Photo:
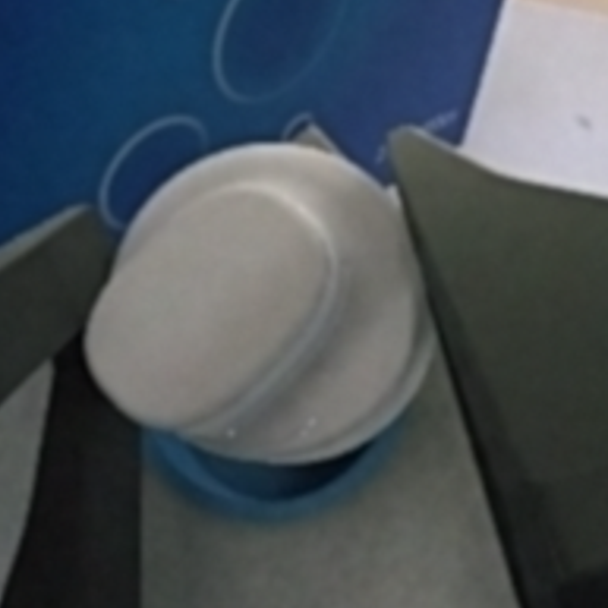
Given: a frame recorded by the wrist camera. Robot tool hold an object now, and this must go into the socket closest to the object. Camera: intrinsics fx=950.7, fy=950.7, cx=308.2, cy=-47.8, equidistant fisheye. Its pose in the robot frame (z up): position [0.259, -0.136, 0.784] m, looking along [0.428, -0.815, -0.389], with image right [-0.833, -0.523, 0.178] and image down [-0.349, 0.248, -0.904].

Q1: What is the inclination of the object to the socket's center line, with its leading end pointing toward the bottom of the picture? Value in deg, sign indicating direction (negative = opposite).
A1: -2
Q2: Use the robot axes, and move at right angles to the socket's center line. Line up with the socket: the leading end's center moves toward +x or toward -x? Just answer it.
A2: +x
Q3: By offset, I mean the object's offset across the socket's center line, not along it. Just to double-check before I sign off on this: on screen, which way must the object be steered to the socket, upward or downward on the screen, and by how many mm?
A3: Downward, 3.4 mm
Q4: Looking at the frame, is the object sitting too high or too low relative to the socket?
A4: Too high
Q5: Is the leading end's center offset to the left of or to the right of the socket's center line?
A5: right
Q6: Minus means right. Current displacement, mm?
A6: -9.1 mm
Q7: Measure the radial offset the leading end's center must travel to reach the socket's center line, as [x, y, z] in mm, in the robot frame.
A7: [5.9, 5.9, -4.9]
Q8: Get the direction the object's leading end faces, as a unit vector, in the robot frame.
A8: [0.01, -0.65, -0.76]
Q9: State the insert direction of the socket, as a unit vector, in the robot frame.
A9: [0.00, -0.63, -0.77]
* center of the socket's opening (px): (262, 377)
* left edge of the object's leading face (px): (149, 319)
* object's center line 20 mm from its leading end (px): (243, 282)
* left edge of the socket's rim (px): (141, 376)
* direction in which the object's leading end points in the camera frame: [0.19, 0.52, 0.83]
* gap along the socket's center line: 24.8 mm
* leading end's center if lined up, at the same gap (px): (211, 347)
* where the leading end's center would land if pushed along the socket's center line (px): (327, 352)
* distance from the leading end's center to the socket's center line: 9.7 mm
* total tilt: 2 deg
